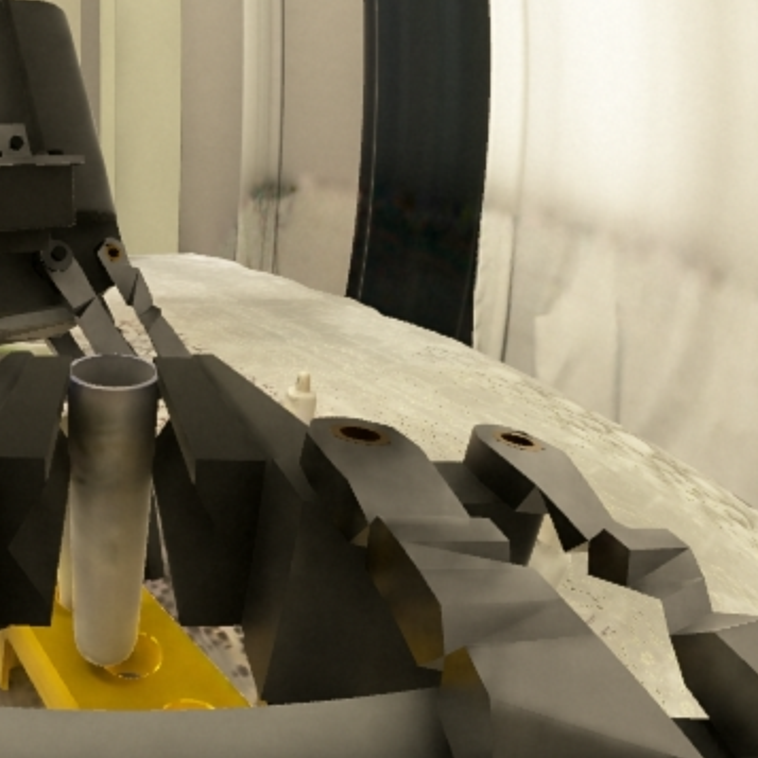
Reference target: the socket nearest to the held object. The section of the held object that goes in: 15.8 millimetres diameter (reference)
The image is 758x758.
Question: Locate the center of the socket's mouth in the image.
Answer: (130, 653)
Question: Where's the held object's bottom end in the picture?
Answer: (105, 649)
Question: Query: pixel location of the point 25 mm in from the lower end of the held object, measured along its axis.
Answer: (107, 580)
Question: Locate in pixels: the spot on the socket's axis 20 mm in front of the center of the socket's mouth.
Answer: (134, 597)
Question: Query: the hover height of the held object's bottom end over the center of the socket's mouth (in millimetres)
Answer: 1.3
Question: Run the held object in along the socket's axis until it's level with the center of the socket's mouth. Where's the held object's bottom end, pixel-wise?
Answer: (105, 652)
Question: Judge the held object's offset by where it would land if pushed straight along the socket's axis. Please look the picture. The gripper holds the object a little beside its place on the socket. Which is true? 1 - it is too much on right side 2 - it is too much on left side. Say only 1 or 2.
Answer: 2
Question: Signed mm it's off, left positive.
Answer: 6.6 mm
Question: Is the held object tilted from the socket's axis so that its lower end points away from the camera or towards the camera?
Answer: away
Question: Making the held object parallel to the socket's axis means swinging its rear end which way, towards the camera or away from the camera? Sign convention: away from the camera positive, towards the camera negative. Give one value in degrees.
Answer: 3
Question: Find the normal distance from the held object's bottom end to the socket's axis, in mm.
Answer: 6.6
